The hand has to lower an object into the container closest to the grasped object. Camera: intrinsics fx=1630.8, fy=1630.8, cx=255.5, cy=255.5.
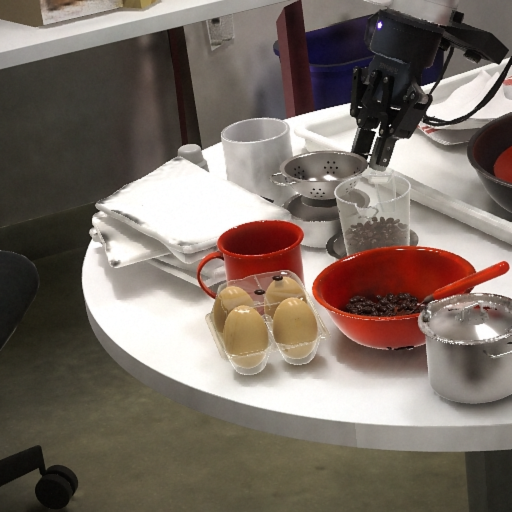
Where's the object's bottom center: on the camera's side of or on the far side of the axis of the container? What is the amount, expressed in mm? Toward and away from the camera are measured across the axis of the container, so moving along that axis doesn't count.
Can't tell exactly from this view: probably between 4.0 mm to the camera's side and 9.0 mm to the far side. A closer look or another angle would help.
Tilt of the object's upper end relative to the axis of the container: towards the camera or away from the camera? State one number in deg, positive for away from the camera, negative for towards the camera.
1
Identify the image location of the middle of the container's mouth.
(326, 203)
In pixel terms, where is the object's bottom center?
(325, 198)
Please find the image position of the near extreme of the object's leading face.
(326, 208)
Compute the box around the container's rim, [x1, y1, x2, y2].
[286, 187, 365, 219]
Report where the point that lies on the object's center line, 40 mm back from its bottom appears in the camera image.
(323, 166)
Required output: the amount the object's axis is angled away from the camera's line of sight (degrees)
68°
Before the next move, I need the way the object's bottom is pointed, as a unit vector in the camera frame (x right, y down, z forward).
[0.07, 0.91, 0.40]
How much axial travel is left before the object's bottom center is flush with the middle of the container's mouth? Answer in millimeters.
5.6 mm
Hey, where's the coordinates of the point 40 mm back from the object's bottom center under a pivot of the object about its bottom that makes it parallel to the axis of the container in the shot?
(322, 166)
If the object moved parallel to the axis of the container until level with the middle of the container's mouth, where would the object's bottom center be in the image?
(325, 203)
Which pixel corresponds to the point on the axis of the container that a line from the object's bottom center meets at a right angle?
(325, 199)
